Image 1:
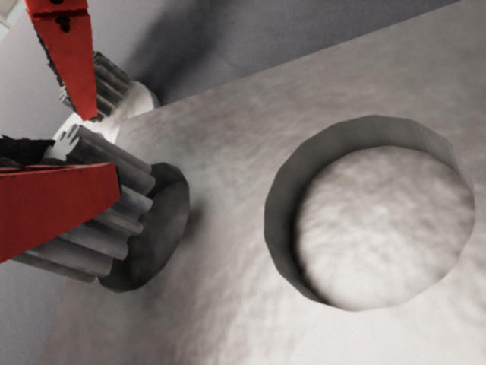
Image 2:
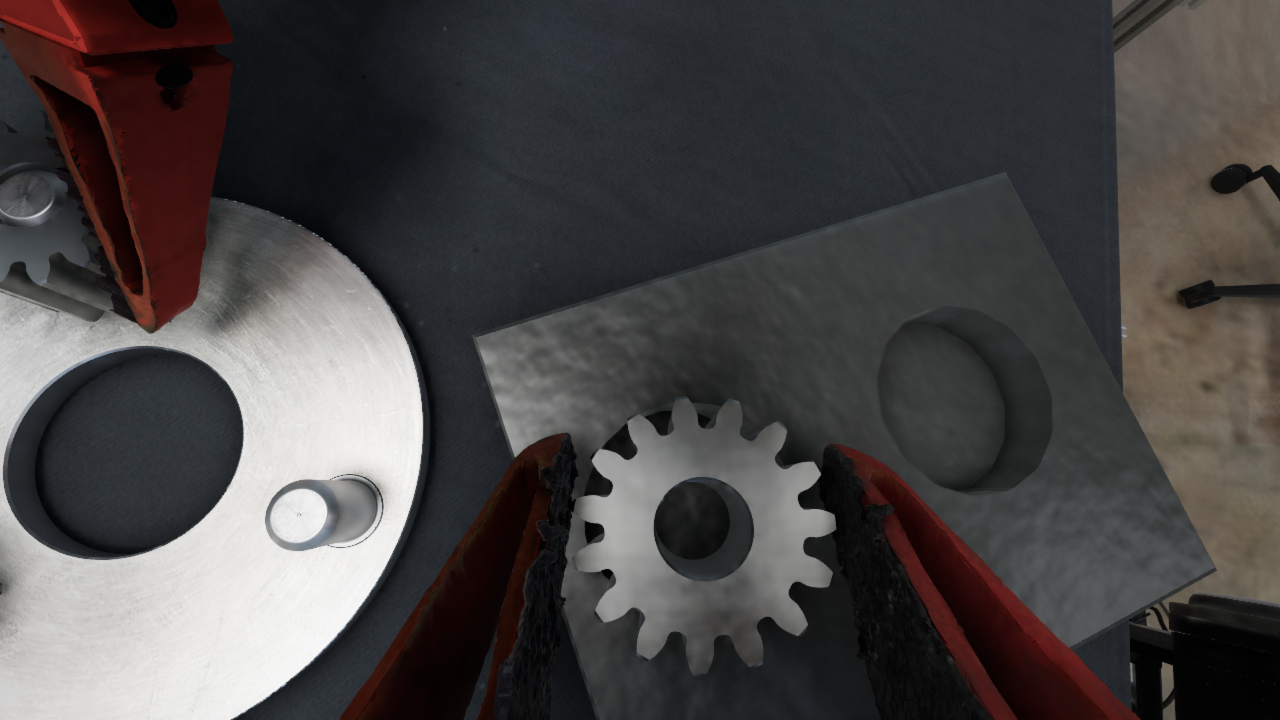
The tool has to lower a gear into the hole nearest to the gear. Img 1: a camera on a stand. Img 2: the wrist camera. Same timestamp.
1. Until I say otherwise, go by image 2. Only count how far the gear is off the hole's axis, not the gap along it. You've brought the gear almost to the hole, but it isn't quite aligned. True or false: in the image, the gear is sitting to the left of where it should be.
True
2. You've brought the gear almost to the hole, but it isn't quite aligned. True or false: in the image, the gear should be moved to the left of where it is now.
False
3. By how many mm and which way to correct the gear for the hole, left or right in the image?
1.8 mm right
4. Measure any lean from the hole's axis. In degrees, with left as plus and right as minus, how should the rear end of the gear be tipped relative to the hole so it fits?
-9°
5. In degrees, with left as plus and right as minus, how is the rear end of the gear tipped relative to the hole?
+9°
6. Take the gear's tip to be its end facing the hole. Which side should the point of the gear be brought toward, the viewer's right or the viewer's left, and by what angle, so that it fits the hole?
The viewer's left, 9°
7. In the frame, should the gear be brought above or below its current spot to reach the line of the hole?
Above
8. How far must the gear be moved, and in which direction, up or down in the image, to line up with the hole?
2.0 mm up
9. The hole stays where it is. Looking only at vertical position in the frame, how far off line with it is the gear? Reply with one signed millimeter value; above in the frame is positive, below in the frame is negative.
-2.0 mm
